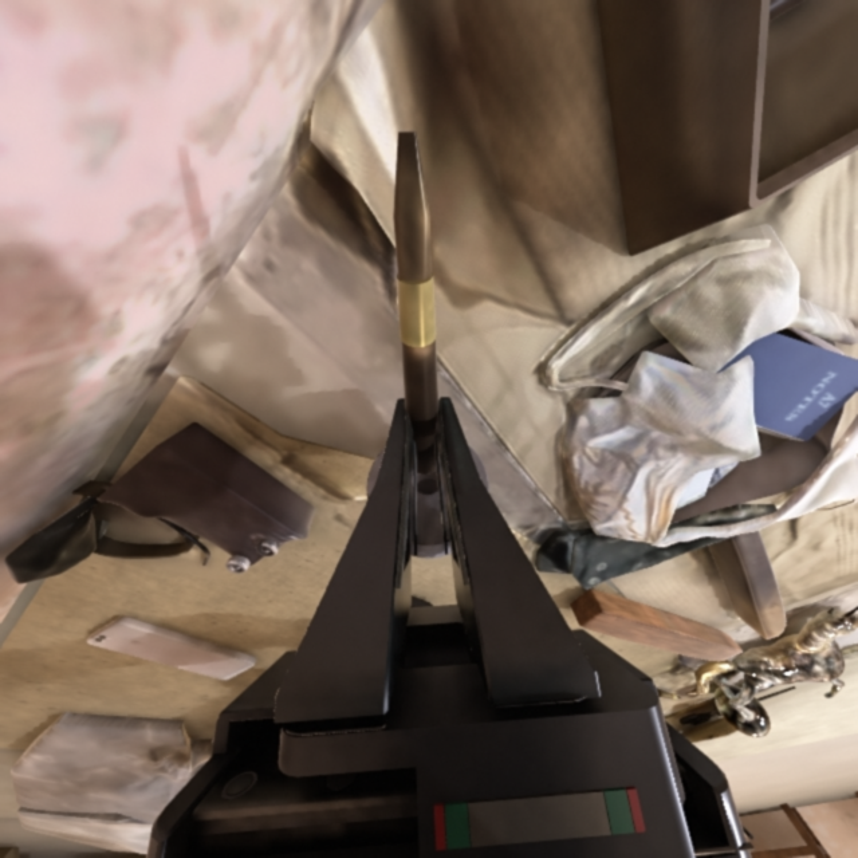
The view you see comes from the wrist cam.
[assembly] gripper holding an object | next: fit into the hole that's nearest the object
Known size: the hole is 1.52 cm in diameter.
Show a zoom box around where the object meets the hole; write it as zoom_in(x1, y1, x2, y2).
zoom_in(370, 370, 520, 520)
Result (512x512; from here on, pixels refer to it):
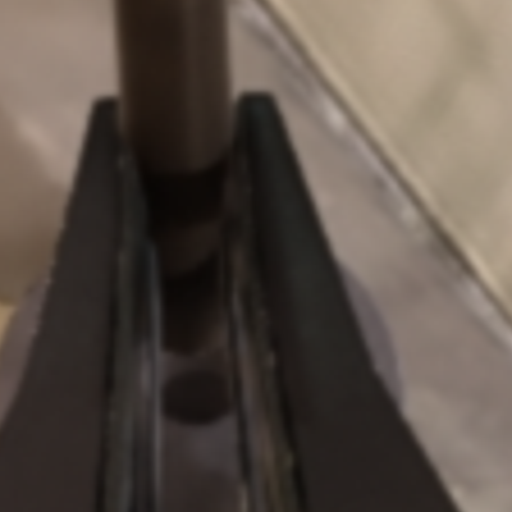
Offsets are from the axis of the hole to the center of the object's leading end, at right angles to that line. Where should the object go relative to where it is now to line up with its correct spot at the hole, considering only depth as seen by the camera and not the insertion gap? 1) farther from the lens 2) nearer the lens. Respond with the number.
2
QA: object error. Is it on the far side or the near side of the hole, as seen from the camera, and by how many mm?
Far side, 5 mm
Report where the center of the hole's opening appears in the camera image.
[195, 375]
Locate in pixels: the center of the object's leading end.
[187, 315]
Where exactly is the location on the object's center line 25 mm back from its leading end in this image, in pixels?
[182, 215]
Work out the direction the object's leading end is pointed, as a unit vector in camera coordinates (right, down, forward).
[0.02, 0.58, 0.82]
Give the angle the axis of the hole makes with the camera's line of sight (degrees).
24.9
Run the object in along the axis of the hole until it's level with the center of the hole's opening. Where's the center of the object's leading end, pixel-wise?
[189, 342]
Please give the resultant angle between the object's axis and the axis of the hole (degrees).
0.7
